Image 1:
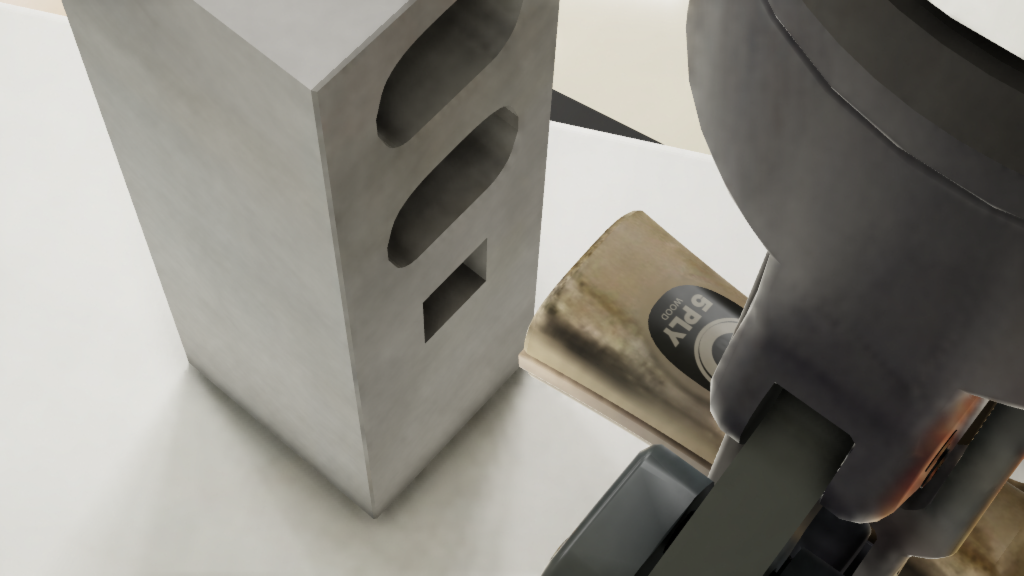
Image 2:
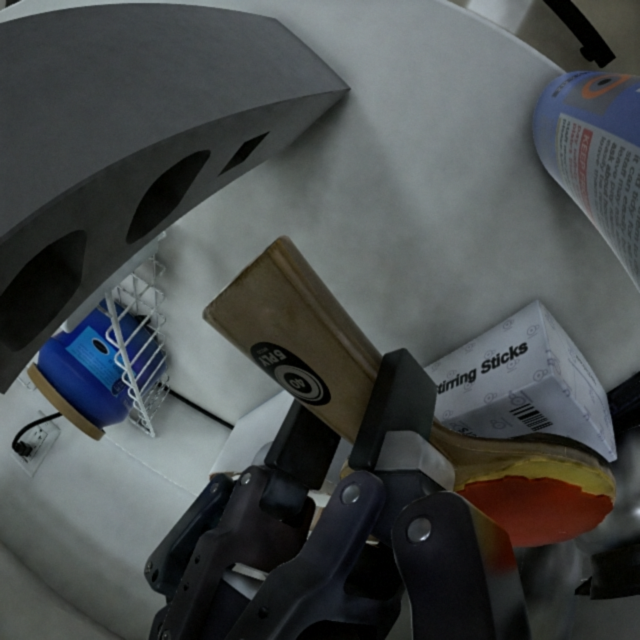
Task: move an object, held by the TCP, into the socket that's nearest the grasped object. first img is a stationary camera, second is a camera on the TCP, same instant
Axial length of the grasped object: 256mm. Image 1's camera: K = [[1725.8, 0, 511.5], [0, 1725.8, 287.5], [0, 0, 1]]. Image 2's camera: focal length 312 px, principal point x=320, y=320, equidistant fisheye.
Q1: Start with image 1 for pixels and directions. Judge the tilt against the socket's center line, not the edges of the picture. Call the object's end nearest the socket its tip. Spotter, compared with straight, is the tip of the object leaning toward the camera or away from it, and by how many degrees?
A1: Away from the camera, 3.2°
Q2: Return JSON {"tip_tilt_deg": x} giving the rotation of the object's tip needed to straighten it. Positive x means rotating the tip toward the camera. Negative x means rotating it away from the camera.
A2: {"tip_tilt_deg": 3.2}
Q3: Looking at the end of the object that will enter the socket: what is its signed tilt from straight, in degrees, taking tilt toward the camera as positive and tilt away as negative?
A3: -3.2°
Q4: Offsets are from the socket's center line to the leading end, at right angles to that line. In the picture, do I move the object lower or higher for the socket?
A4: Move it higher in the picture.
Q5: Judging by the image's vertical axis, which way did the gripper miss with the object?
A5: Down
